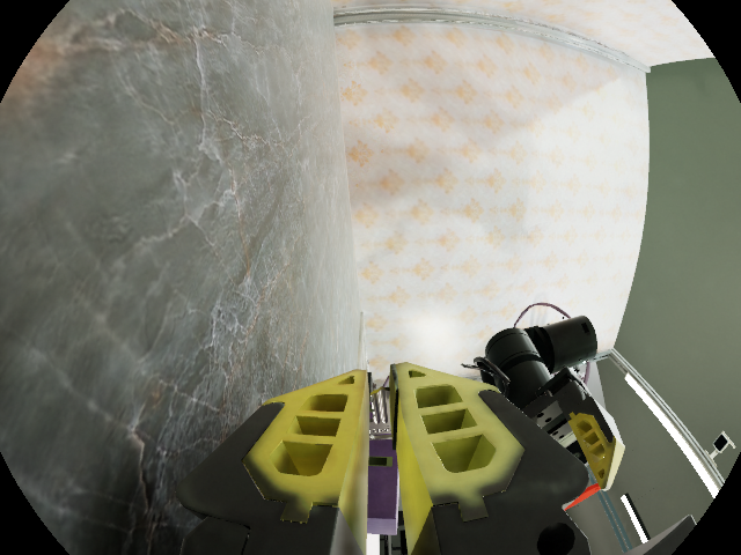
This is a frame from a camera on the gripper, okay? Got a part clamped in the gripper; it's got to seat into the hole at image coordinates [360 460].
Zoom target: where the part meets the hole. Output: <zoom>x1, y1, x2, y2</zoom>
<zoom>250, 290, 450, 490</zoom>
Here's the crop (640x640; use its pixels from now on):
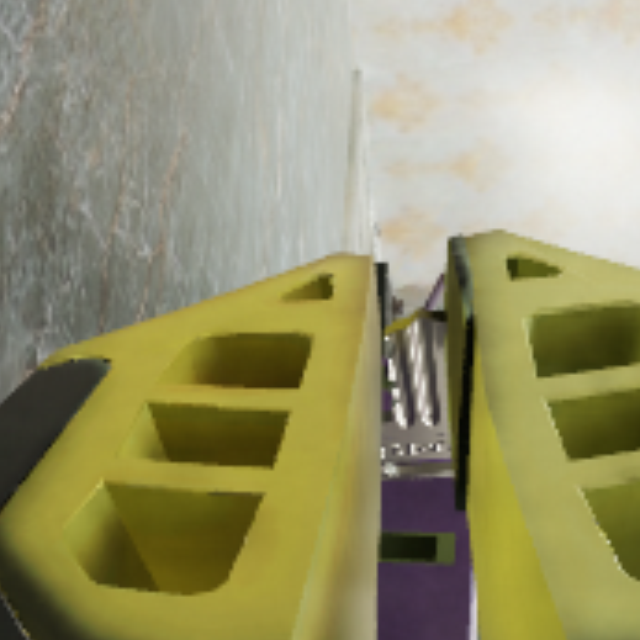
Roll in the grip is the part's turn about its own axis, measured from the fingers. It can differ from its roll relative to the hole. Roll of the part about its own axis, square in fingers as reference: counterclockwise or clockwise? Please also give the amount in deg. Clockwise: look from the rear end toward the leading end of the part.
counterclockwise, 1°
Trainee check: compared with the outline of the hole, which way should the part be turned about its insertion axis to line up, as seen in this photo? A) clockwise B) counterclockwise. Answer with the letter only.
A
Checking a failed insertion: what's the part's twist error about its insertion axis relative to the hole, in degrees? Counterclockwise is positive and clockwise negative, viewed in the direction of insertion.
6°
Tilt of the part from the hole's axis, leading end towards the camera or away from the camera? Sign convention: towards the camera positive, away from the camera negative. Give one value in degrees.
-12
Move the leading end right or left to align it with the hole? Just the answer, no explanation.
left
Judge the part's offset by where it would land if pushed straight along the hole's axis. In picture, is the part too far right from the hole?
Yes
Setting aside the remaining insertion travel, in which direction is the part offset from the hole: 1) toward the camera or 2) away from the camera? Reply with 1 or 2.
1
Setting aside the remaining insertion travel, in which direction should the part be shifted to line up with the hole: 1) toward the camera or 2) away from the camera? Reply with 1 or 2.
2
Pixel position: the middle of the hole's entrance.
[353, 545]
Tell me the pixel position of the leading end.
[433, 472]
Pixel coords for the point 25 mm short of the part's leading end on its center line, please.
[427, 410]
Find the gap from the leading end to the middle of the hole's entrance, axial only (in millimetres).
25.9 mm
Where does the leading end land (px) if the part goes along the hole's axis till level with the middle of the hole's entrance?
[440, 546]
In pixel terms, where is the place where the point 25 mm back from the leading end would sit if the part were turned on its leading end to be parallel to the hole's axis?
[425, 377]
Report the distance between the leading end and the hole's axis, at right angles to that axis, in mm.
15.1 mm
